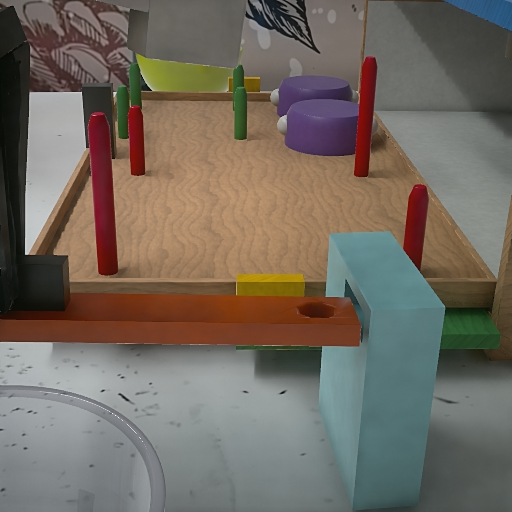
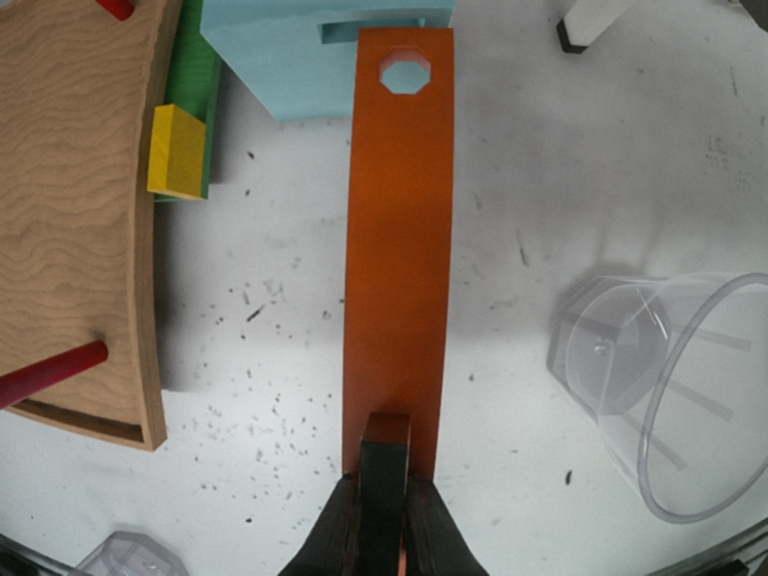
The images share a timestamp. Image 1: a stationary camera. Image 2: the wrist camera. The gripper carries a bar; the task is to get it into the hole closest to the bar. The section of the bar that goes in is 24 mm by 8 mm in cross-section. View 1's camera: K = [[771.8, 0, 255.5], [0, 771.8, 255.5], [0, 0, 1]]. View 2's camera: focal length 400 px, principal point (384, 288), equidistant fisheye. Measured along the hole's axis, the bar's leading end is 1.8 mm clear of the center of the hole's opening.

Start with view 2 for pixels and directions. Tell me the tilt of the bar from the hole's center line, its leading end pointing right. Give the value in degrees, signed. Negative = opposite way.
5
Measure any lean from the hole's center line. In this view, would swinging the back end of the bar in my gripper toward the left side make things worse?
Yes
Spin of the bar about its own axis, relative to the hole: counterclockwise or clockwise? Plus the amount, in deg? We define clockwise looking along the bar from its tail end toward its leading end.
counterclockwise, 6°
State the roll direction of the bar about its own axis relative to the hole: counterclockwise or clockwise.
counterclockwise
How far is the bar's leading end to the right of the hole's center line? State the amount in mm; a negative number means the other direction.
9.0
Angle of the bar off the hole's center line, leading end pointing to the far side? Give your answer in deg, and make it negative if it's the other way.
1
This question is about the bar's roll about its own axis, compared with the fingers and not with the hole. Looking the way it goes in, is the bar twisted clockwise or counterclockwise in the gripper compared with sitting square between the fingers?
It's twisted counterclockwise in the gripper.
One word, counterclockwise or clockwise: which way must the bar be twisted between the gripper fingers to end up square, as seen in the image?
clockwise
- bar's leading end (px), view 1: (354, 321)
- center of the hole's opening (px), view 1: (353, 309)
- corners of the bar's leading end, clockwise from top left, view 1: (350, 296), (361, 324), (359, 347), (348, 317)
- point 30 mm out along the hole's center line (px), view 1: (268, 313)
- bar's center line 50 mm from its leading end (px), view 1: (206, 318)
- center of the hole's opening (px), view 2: (371, 30)
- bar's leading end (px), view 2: (406, 33)
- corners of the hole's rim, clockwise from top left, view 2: (316, 24), (425, 18), (421, 39), (322, 44)
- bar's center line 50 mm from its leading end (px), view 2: (400, 221)
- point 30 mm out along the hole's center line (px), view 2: (377, 135)
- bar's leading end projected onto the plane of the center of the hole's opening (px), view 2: (406, 28)
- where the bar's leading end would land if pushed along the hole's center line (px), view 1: (360, 320)
